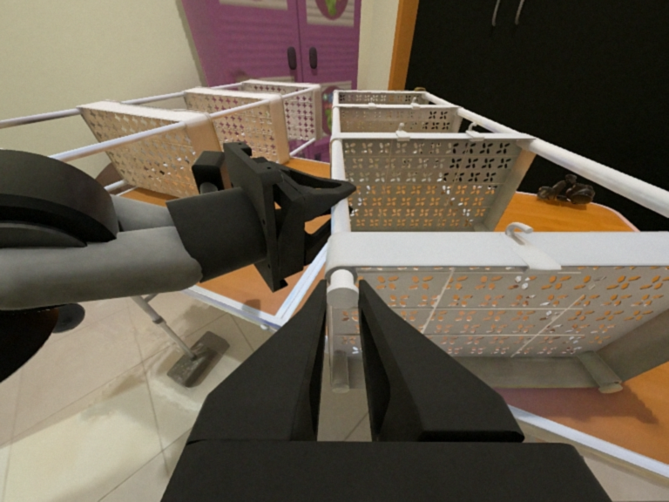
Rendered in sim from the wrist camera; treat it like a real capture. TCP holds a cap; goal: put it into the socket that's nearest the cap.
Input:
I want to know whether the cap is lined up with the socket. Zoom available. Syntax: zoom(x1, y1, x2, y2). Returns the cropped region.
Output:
zoom(290, 240, 390, 340)
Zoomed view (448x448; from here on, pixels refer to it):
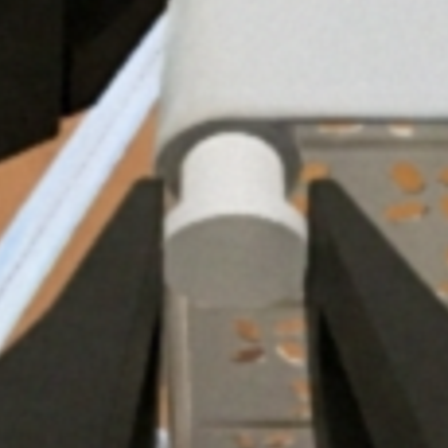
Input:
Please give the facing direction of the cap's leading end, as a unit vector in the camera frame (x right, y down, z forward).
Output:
[0.00, -0.65, 0.76]
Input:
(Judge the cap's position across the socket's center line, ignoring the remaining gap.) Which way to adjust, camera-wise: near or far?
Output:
Far.
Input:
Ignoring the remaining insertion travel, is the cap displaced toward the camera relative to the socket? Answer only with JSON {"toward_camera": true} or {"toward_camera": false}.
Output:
{"toward_camera": true}
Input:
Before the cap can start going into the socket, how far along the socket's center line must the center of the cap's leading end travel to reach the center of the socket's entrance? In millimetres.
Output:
0.7 mm
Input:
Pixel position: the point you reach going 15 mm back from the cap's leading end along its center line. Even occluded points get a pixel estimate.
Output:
[234, 258]
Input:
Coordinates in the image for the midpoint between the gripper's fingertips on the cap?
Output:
[234, 216]
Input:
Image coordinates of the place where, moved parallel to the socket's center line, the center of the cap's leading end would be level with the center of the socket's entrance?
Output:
[231, 161]
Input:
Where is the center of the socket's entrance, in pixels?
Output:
[231, 172]
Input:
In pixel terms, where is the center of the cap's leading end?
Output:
[231, 165]
